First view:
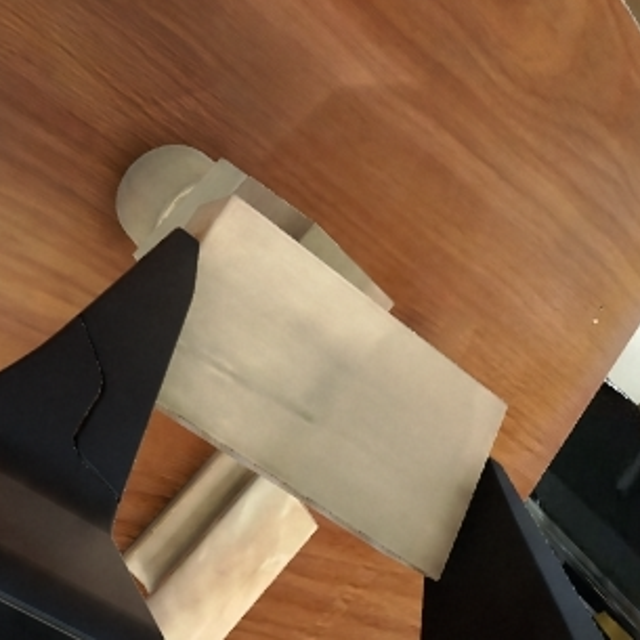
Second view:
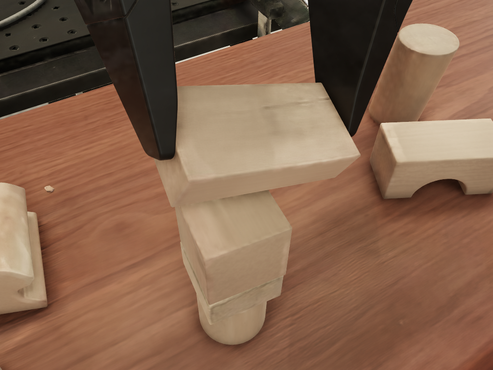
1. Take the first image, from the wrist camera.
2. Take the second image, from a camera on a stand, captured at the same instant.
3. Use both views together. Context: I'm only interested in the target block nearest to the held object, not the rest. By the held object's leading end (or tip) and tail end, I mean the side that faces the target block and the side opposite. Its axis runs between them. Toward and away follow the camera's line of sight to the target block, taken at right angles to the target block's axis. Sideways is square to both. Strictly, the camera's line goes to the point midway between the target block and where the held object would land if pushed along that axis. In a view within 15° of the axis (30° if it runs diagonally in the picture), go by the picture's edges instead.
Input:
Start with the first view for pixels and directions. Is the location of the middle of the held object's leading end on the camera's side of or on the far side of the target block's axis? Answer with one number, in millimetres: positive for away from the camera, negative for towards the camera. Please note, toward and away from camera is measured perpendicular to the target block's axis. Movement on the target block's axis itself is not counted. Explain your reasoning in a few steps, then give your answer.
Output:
The first view: leading end at x=295, y=383, target block at x=307, y=325
The second view: leading end at x=244, y=150, target block at x=231, y=208
Let g be the gap along the axis, d the offset away from the first view's camera, and s the offset to the right in the first view
s ≈ -8.4 mm
In the first view it looks 4.7 mm out along the axis: 0.68 g + 0.73 d + 0.03 s = 4.7
In the second view it looks 4.6 mm across the axis (right is positive): -0.95 d + 0.32 s = 4.6
Solving: g = 15.5 mm, d = -7.7 mm
Answer: -7.7
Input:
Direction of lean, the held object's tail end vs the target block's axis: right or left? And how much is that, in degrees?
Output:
16° right
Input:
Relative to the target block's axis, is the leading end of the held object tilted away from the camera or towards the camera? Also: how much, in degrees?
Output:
21° away
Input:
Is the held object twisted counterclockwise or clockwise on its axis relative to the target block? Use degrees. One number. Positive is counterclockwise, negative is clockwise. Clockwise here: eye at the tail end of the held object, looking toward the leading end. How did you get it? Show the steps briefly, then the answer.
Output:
Across its leading end, its midline runs from x=249, y=468 to x=336, y=306
Matched to the target block, that would run from x=248, y=468 to x=337, y=306
So it's rolled about 1° counterclockwise
Answer: +1
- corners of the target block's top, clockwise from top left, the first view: x=313, y=221, x=397, y=302, x=301, y=421, x=201, y=352
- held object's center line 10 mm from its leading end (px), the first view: x=325, y=390
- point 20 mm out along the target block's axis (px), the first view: x=367, y=382
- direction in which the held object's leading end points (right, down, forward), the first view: [-0.49, 0.18, 0.85]
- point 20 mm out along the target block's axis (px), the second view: x=230, y=164
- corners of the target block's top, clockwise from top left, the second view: x=170, y=191, x=252, y=163, x=295, y=226, x=204, y=261
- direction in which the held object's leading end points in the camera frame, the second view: [-0.43, 0.48, 0.76]
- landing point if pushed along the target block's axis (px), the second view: x=244, y=183
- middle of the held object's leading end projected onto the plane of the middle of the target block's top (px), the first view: x=253, y=337
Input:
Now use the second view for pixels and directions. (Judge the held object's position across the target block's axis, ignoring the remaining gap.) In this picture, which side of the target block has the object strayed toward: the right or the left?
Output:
It has strayed toward the right.
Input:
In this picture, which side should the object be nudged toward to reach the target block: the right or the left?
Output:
It should be nudged toward the left.
